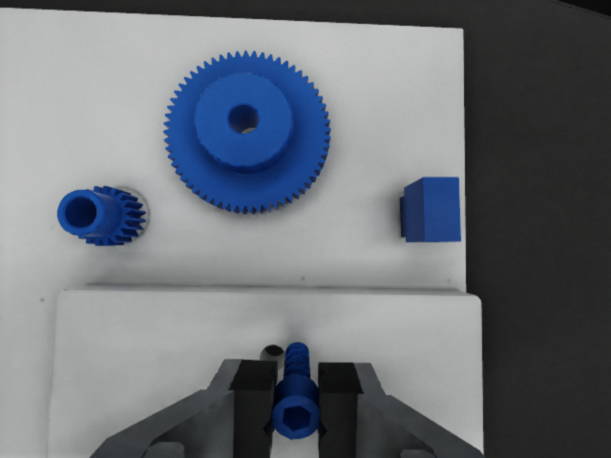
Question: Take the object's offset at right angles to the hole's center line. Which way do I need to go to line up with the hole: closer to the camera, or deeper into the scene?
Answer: Deeper into the scene.

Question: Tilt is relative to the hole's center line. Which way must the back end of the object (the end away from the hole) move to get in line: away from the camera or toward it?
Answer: Toward it

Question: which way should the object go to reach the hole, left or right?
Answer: left

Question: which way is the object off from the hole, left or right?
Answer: right
